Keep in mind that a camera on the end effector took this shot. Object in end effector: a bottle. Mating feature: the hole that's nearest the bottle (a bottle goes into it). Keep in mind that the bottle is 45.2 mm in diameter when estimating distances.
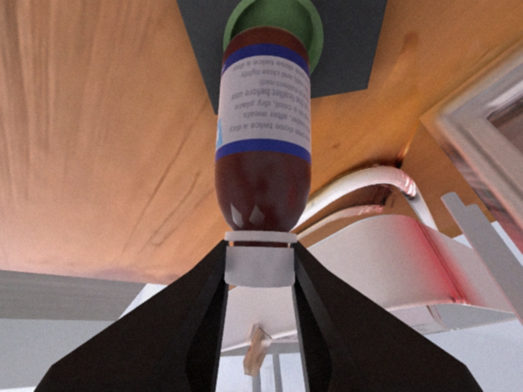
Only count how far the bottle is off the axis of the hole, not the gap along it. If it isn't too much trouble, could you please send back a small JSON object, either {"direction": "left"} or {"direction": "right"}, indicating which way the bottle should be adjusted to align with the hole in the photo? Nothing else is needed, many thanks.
{"direction": "right"}
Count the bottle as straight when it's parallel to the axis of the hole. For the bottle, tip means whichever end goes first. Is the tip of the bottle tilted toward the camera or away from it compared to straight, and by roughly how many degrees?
Toward the camera, 22°
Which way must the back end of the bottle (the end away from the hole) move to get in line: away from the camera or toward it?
Toward it
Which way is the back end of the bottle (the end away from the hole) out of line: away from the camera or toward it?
Away from the camera
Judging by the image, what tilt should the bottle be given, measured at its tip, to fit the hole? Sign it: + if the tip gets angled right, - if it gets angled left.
-12°
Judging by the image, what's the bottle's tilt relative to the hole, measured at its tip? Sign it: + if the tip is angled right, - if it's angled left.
12°
